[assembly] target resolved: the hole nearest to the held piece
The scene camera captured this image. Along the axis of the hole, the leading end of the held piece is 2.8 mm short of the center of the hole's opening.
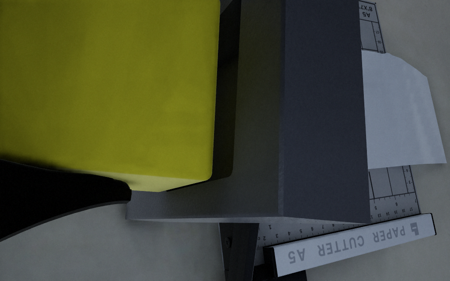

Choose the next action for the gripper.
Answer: Swing the held piece's tail end 2° up in the image and 2° towards the camera, pivoting on its leading end. Move the held piece 2.3 mm up in the image and 2.7 mm towards the camera. Then slide it straight in.
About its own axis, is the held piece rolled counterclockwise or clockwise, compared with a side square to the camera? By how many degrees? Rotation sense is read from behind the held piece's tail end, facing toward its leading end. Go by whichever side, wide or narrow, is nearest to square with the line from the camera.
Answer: counterclockwise, 19°
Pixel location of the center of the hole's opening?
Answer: (198, 105)
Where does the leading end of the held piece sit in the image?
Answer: (187, 109)
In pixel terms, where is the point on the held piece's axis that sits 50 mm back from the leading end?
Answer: (43, 84)
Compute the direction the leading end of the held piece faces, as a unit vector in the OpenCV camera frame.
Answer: [0.91, 0.13, 0.39]
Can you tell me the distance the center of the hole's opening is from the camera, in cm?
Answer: 13.0 cm
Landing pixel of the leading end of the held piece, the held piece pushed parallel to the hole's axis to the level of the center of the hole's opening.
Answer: (194, 110)
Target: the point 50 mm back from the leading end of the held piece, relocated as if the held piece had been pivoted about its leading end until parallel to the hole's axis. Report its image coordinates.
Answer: (43, 77)
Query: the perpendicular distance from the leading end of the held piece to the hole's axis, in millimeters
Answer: 3.6 mm
